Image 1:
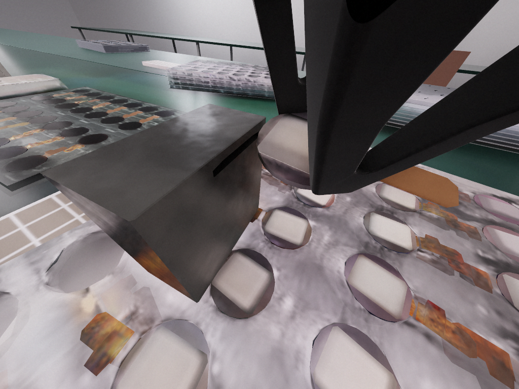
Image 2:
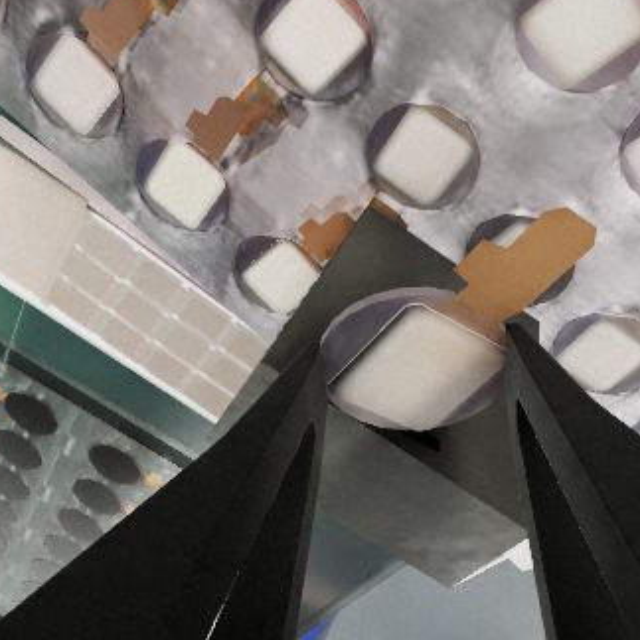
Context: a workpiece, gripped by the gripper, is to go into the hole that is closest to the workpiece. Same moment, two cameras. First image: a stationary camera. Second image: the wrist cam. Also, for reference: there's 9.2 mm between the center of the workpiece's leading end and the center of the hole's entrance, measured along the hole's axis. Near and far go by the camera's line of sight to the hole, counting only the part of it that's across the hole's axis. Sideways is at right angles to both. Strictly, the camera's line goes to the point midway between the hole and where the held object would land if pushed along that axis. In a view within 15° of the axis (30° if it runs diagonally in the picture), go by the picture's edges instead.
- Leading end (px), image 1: (262, 128)
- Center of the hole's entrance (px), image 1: (240, 149)
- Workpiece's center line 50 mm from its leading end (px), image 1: (389, 170)
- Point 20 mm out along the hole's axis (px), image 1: (279, 161)
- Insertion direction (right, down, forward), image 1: [-0.90, -0.34, 0.27]
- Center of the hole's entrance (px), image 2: (373, 405)
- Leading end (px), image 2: (363, 417)
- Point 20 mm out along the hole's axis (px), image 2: (413, 363)
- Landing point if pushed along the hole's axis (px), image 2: (345, 436)
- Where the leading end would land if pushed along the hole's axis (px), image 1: (243, 123)

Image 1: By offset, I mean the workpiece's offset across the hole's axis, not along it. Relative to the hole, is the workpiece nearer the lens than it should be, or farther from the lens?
Nearer

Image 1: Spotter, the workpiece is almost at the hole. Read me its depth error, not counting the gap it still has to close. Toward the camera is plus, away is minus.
+2.2 mm

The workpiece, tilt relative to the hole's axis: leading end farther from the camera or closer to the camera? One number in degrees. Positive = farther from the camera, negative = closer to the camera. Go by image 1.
0.9

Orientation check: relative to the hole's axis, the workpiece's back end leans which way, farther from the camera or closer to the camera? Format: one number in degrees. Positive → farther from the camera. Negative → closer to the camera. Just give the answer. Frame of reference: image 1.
-0.9

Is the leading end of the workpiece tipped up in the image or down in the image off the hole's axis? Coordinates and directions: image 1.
Up

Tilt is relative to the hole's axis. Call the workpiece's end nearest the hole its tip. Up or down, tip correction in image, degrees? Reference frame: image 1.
Down 3.7°

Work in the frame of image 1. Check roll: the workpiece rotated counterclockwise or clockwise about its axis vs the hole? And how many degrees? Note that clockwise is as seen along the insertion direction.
Counterclockwise, 14.2 deg

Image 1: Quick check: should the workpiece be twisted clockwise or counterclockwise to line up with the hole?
clockwise
